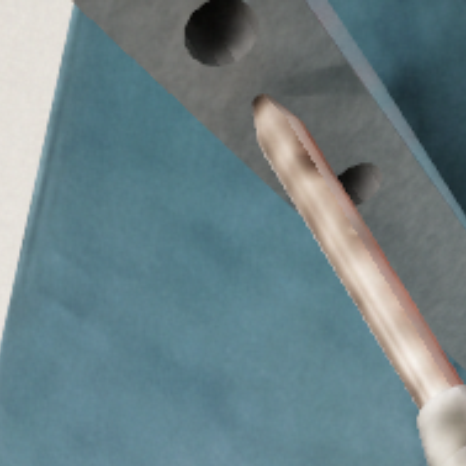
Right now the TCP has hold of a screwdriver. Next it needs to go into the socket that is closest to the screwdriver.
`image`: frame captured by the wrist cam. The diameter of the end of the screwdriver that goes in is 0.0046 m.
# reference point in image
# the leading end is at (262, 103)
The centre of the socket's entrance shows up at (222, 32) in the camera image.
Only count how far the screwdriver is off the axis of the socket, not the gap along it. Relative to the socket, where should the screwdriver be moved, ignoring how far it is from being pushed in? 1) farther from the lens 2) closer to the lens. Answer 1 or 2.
2
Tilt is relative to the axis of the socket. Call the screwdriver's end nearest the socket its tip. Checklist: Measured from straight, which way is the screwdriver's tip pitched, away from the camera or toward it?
The tip is pitched 5.4° away from the camera.
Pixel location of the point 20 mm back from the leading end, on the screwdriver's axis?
(369, 279)
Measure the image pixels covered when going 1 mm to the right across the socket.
11.8
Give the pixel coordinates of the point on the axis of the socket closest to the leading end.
(232, 49)
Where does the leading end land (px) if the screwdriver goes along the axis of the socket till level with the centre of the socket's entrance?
(252, 88)
